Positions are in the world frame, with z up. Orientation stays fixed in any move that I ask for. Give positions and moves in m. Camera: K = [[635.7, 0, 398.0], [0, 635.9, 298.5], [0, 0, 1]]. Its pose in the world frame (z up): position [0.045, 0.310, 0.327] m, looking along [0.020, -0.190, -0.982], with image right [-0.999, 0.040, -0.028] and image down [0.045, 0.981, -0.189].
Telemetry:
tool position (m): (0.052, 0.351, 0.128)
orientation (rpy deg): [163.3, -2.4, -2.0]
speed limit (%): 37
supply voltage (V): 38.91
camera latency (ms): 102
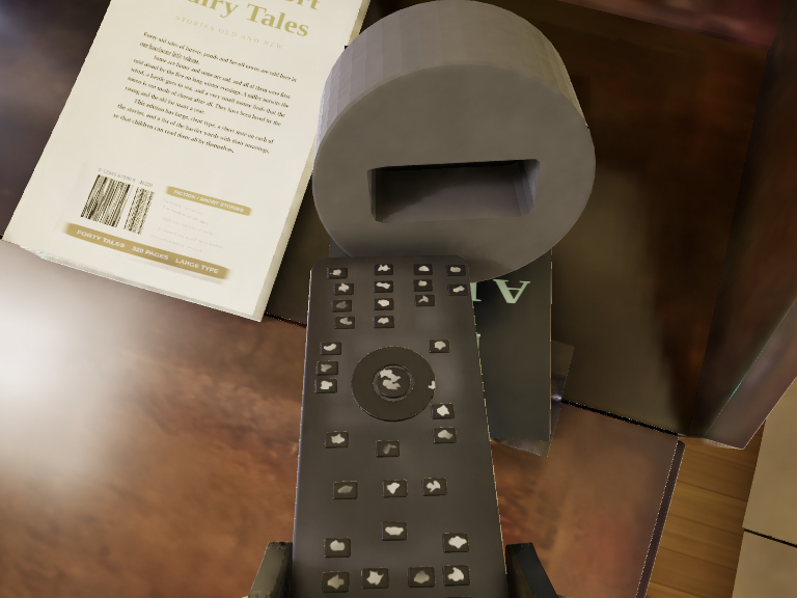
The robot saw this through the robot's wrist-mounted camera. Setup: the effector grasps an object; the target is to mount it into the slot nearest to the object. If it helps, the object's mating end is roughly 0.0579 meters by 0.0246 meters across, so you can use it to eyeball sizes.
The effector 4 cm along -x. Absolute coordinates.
(0.012, 0.351, 0.128)

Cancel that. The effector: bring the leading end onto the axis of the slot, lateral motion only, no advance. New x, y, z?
(0.028, 0.334, 0.156)
